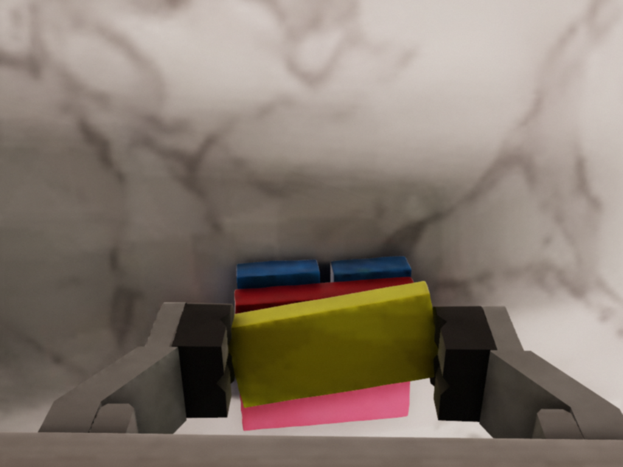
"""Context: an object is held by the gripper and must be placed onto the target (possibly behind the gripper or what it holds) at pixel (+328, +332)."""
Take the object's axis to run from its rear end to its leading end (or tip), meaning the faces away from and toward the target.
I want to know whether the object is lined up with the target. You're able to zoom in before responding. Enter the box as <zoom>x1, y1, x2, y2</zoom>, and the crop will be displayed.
<zoom>120, 130, 440, 450</zoom>
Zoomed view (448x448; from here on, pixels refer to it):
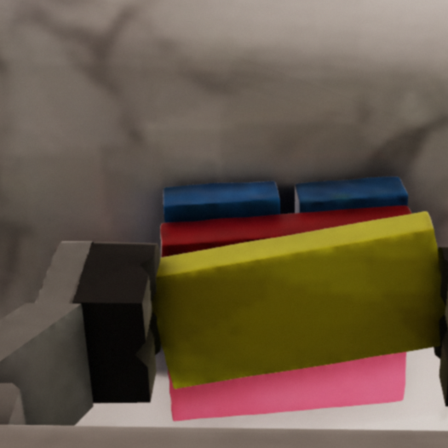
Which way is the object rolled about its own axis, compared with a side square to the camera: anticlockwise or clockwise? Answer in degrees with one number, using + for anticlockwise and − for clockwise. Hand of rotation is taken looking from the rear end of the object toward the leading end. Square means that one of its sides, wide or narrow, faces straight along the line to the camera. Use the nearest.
10.1
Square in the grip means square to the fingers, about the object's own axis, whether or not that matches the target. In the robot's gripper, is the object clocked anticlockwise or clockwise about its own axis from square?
anticlockwise
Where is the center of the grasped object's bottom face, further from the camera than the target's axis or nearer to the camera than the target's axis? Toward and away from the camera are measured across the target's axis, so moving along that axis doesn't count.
nearer
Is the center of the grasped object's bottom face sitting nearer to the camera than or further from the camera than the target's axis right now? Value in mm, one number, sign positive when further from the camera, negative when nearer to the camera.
-7
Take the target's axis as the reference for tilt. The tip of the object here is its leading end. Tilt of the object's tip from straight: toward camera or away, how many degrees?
Away, 9.8°
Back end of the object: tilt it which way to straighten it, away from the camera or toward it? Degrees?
Away from the camera, 9.8°
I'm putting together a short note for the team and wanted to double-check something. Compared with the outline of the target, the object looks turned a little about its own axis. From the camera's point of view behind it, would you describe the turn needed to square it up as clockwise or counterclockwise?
Clockwise
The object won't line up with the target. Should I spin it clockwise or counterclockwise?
Spin it 10.0° clockwise.
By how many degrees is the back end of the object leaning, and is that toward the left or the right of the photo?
5.8°, toward the left.
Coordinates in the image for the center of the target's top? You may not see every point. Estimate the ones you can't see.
(291, 284)
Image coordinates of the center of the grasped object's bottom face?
(299, 290)
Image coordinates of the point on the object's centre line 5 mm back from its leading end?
(299, 306)
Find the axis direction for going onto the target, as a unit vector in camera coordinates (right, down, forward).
[-0.11, -0.46, 0.88]
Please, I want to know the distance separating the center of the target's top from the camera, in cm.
16.5 cm
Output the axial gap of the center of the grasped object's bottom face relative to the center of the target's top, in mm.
12 mm
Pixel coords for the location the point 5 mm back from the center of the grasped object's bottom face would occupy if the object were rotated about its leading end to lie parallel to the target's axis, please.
(303, 310)
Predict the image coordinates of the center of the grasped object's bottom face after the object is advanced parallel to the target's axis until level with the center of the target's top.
(289, 247)
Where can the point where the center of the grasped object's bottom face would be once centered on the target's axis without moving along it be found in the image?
(301, 328)
